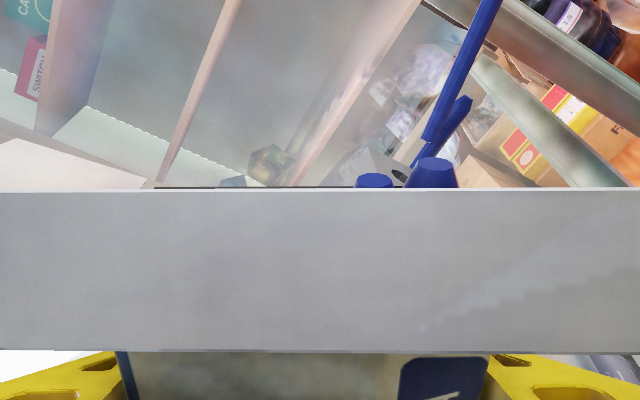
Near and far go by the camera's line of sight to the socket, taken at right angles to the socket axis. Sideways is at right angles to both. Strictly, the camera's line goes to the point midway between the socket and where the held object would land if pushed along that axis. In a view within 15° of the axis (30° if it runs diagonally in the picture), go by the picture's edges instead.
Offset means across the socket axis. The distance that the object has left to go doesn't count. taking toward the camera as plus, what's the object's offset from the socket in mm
-3.9 mm
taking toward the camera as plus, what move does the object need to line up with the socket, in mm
+3.9 mm
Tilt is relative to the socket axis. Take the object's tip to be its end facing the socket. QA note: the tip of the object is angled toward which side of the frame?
Right
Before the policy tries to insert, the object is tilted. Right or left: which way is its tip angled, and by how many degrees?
Right, 10.9 degrees
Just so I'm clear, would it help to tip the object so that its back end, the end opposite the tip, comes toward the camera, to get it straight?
Yes
